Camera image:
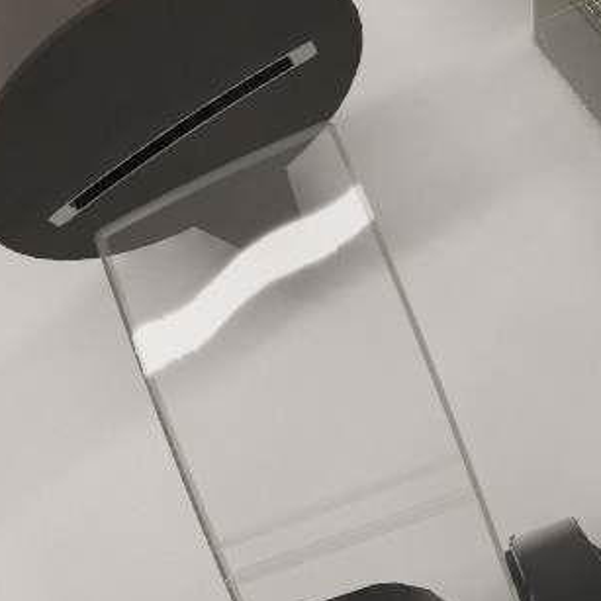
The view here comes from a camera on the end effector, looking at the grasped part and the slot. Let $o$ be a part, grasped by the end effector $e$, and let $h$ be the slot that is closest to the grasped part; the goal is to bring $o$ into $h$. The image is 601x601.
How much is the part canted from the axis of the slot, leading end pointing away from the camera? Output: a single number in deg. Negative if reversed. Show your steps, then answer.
If it were straight, the part would be seen about 60° from end-on
It's seen about 67° from end-on
Its tail end leans 67 - 60 = 7° further from the camera, so its leading end points nearer to the camera
Answer: -7
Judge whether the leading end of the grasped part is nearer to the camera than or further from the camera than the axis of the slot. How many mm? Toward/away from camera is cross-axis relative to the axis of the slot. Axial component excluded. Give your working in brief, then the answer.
Leading end at [208, 175], slot at [178, 131]
Gap along the axis ≈ 11.1 mm
Pushed straight in, it lands at [177, 124]
Its miss has a component of 6.1 px nearer to the camera
Scale that way ≈ 3.49 px/mm
Offset = 6.1 / 3.49 = 1.7 mm
Answer: Nearer, 1.7 mm
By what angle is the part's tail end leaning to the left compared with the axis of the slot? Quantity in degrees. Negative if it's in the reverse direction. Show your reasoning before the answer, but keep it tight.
Leading end at [208, 175]
50 mm back along its center line: [330, 490]
If it were straight, that would be at [380, 467]
The difference has a component of 56.2 px to the left
At about 7.28 px/mm, that's 56.2 / 7.28 = 7.7 mm
Its tail end leans asin(7.7 / 50) = 9° that way, so its leading end points to the right
Answer: 9
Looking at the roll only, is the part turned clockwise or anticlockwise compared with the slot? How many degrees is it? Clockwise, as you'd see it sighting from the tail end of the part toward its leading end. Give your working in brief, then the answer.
Across its leading end, its midline runs from [97, 232] to [330, 121]
Matched to the slot, that would run from [96, 232] to [330, 122]
So it's rolled about 1° anticlockwise
Answer: Anticlockwise, 1 degree
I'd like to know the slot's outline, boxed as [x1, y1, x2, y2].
[67, 54, 294, 211]
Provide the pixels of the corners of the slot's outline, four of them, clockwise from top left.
[67, 204], [288, 54], [294, 66], [78, 211]
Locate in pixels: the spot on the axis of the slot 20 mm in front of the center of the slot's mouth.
[234, 226]
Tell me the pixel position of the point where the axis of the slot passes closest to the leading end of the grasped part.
[208, 182]
